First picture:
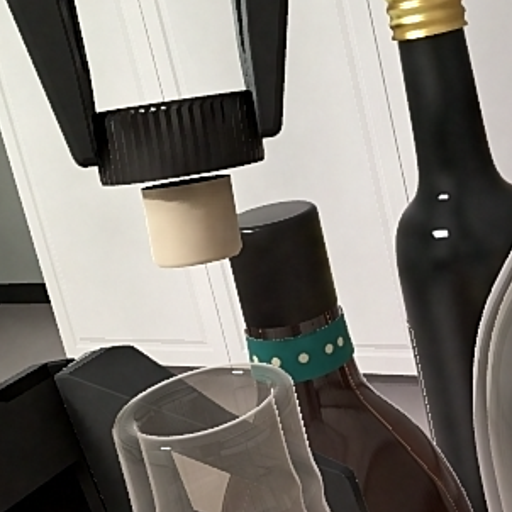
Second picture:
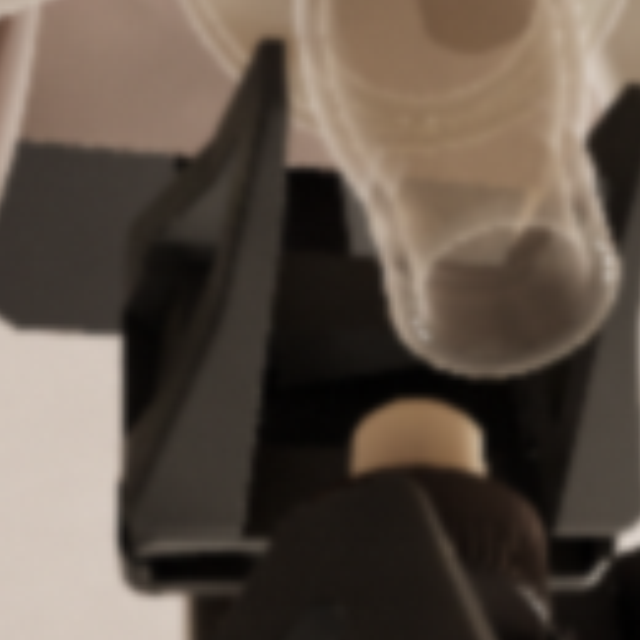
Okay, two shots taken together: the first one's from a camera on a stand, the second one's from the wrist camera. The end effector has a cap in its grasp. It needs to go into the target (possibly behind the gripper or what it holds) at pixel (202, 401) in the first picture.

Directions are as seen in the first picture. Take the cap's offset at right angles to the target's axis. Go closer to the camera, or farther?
Closer.

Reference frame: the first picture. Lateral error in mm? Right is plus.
5 mm

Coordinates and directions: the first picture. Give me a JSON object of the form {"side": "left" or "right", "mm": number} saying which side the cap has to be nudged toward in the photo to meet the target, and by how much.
{"side": "left", "mm": 5}

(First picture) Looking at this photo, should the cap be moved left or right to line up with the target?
It should be moved left.

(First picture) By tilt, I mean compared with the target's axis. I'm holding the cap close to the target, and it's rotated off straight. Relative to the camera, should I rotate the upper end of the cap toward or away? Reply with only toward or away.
toward

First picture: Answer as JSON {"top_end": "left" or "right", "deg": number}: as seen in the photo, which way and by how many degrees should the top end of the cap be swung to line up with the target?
{"top_end": "left", "deg": 5}

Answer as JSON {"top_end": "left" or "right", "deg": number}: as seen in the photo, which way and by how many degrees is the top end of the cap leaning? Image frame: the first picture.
{"top_end": "right", "deg": 5}

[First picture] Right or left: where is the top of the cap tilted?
right
